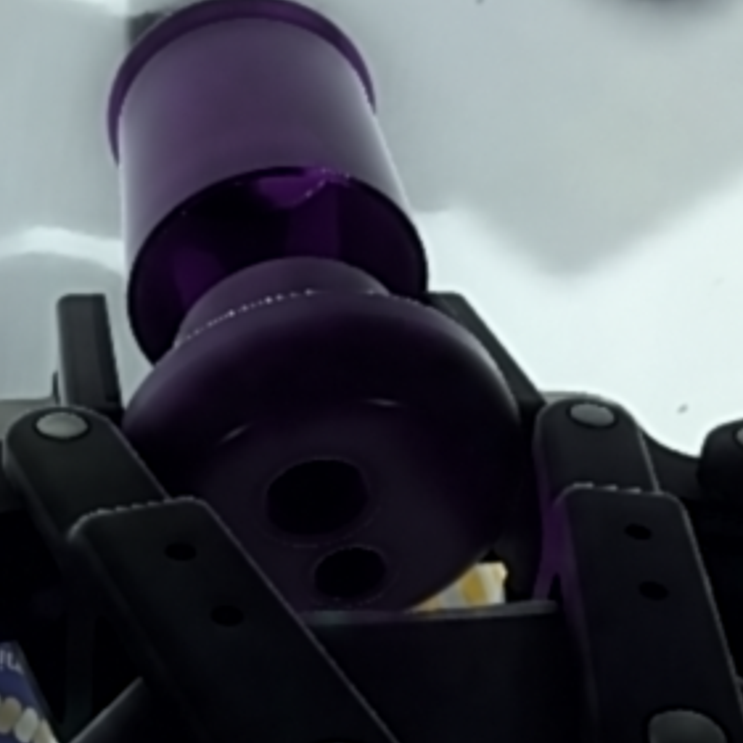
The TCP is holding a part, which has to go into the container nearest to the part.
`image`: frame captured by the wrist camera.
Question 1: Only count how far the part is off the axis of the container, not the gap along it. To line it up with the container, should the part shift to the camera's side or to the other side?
the other side

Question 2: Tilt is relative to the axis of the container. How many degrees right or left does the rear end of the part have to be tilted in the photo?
2° left.
